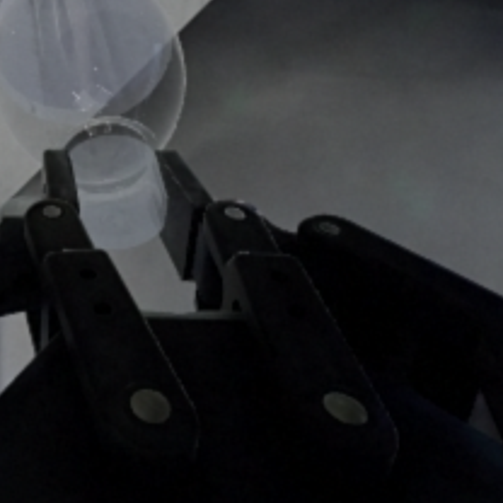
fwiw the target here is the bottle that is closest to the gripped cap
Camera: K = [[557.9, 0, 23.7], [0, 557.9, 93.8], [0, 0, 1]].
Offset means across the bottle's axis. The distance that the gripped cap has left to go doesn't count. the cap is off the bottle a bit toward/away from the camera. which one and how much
away, 2 mm

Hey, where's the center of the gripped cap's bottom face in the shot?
[108, 172]

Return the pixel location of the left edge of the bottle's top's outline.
[52, 174]

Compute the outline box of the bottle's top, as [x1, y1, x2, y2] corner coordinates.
[51, 120, 160, 202]

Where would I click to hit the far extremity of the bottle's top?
[114, 201]

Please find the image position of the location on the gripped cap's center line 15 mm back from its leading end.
[115, 209]

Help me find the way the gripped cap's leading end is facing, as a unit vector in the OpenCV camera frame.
[-0.01, -0.59, 0.81]

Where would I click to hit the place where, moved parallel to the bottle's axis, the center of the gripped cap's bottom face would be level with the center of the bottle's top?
[107, 167]

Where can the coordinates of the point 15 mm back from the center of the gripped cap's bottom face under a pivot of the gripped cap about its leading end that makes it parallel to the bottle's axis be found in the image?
[116, 208]

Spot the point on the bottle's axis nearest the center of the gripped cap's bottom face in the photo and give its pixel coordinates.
[107, 168]
